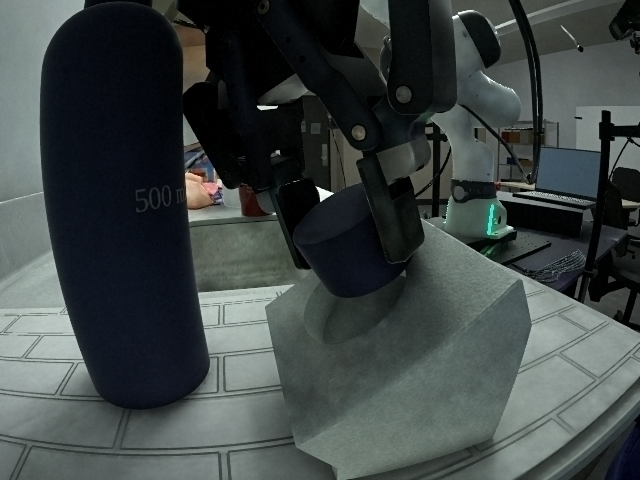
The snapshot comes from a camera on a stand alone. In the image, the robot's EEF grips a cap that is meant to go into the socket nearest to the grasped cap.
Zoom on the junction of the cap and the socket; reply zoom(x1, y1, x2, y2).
zoom(210, 180, 470, 440)
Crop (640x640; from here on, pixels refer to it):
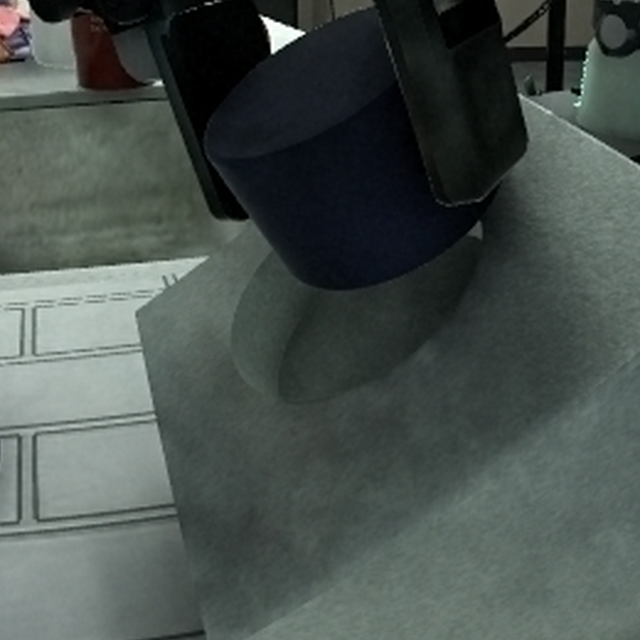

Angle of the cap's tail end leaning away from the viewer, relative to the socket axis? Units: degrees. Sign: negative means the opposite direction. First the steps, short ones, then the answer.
If it were straight, the cap would be seen about 57° from end-on
It's seen about 58° from end-on
Its tail end leans 58 - 57 = 1° away from the viewer, so its leading end points toward the viewer
Answer: 1

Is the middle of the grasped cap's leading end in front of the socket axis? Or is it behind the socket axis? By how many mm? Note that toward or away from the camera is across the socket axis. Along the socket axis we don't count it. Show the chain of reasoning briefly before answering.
Leading end at [391, 202], socket at [349, 278]
Gap along the axis ≈ 1.5 mm
Pushed straight in, it lands at [396, 208]
Its miss has a component of 29.0 px away from the viewer
Scale that way ≈ 3.4 px/mm
Offset = 29.0 / 3.4 = 8.5 mm
Answer: 8.5 mm behind

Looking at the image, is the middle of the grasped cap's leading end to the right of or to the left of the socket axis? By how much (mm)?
13.4 mm right

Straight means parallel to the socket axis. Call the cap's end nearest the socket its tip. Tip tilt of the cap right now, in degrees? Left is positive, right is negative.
+3°

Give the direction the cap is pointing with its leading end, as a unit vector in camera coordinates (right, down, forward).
[0.50, 0.76, 0.41]

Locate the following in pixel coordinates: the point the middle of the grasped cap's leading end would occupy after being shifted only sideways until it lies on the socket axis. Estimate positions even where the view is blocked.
[344, 273]
